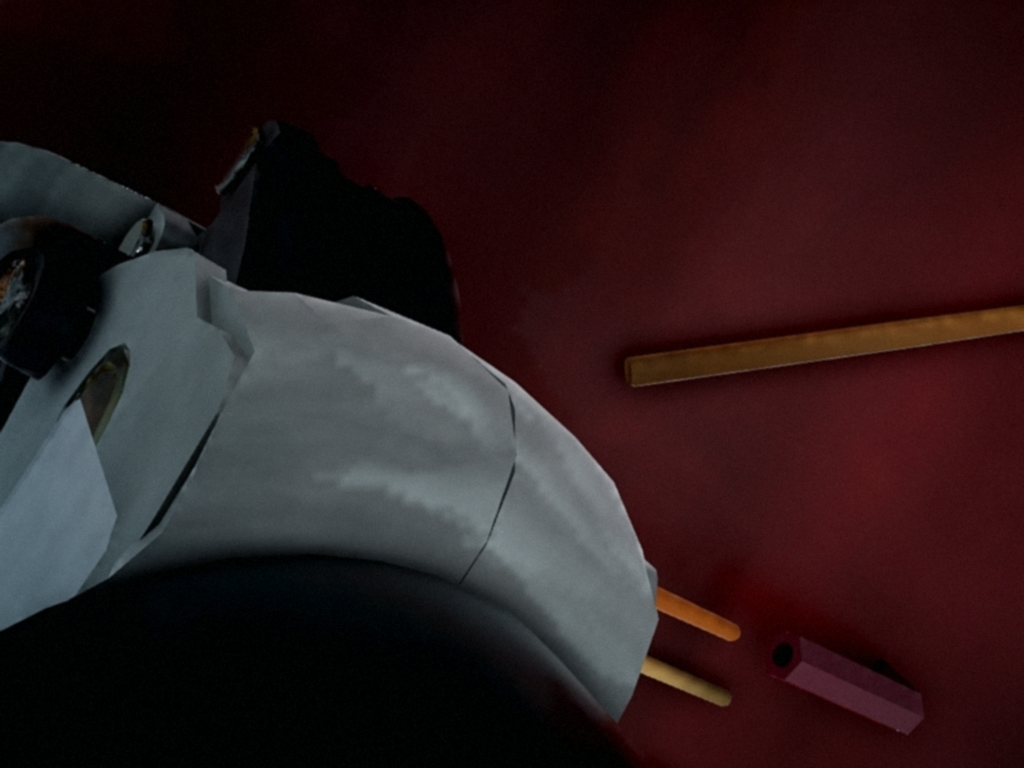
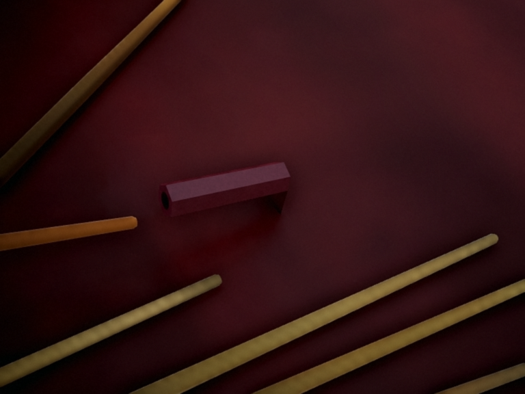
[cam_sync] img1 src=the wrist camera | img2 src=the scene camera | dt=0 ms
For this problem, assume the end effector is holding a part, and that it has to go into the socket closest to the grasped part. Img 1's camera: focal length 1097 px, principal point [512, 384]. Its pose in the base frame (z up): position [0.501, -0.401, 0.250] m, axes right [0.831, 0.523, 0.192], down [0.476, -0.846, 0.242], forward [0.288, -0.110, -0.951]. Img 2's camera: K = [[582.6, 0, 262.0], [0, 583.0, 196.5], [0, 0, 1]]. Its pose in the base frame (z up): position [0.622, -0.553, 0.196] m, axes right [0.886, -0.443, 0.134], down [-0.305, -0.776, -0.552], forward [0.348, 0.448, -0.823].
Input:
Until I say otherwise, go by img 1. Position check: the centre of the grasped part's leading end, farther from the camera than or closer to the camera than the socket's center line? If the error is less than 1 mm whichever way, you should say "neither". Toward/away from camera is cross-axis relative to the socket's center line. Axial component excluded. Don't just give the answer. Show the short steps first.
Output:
Img 1: leading end at [735, 633], socket at [782, 654]
Img 2: leading end at [135, 221], socket at [165, 200]
Let g be the gap along the axis, d the offset away from img 1's camera, and s the offset downward in img 1
s ≈ 0.2 mm
In img 1 it looks 11.9 mm out along the axis: 0.69 g + 0.72 d = 11.9
In img 2 it looks 5.0 mm across the axis (down is positive): 0.74 d + 0.67 s = 5.0
Solving: g = 10.4 mm, d = 6.6 mm
Answer: Farther
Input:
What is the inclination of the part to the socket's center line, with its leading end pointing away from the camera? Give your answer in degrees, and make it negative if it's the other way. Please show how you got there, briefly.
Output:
Leading end at [735, 633]
20 mm back along its center line: [681, 609]
If it were straight, that would be at [676, 606]
The difference has a component of 5.1 px closer to the camera
At about 2.89 px/mm, that's 5.1 / 2.89 = 1.8 mm
Its back end leans asin(1.8 / 20) = 5° that way, so its leading end points farther from the camera
Answer: 5
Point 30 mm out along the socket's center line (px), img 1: [695, 614]
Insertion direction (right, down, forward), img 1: [0.78, 0.42, 0.47]
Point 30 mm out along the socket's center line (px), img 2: [76, 219]
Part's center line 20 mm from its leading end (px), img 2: [76, 230]
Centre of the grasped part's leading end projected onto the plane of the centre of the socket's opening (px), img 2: [163, 215]
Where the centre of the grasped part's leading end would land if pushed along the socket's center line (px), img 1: [763, 646]
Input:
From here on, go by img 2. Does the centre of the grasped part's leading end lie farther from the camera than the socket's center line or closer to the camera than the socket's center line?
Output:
Farther
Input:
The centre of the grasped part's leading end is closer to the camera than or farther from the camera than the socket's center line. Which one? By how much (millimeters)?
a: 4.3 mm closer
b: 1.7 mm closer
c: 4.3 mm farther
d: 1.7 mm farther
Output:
c
